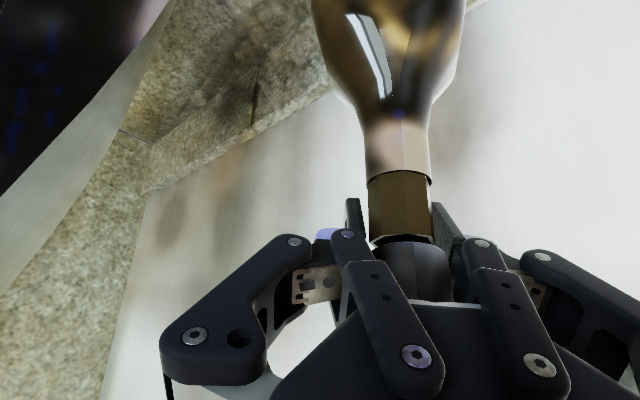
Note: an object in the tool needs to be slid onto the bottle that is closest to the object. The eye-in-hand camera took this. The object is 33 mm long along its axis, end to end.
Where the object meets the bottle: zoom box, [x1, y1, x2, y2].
[350, 220, 490, 360]
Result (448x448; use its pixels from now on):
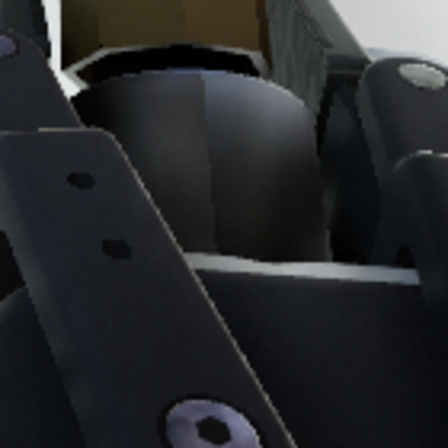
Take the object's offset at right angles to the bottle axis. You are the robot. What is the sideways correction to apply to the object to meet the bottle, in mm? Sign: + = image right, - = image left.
-0.9 mm
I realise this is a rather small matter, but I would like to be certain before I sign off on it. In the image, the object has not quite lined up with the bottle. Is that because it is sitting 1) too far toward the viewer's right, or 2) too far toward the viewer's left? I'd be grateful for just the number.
1
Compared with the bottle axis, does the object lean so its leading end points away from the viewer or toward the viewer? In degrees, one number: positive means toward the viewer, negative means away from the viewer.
-9
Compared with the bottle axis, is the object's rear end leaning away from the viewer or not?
no
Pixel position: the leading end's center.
(177, 119)
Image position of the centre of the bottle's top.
(167, 74)
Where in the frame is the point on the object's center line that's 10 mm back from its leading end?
(182, 199)
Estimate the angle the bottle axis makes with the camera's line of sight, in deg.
73
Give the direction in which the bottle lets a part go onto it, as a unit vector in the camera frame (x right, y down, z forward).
[0.03, -0.92, 0.40]
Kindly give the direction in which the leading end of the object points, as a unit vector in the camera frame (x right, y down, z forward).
[0.07, -0.85, 0.53]
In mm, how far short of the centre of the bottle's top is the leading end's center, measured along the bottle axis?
5.5 mm
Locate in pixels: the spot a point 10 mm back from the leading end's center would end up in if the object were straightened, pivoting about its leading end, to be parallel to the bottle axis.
(183, 202)
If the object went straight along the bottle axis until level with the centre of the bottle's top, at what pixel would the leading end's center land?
(174, 75)
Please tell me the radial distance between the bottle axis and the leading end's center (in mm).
1.0
